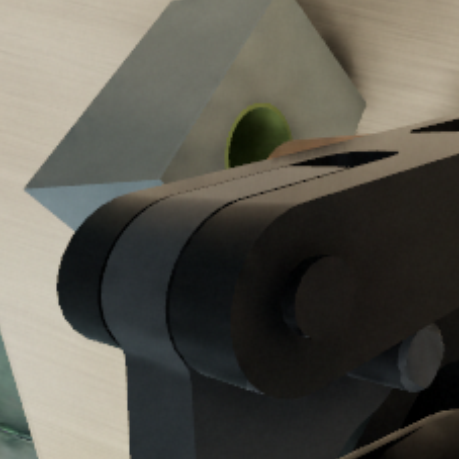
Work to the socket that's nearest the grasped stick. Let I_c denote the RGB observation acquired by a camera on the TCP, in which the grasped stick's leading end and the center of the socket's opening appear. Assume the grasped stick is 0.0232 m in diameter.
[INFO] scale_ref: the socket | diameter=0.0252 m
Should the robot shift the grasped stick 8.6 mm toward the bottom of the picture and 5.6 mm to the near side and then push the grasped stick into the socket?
Not yet. That move goes the wrong way. Swing the grasped stick's tail end 12 degrees to the far side, pivoting on its leading end. Shift the grasped stick 8.6 mm toward the top of the picture and 5.6 mm to the near side. Then guide it straight in.
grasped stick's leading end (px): (291, 182)
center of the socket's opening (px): (261, 153)
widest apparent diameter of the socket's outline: 93 px
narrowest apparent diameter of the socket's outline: 61 px
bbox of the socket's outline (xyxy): [228, 107, 290, 200]
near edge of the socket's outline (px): (228, 154)
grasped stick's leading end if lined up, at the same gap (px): (279, 151)
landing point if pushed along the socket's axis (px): (273, 183)
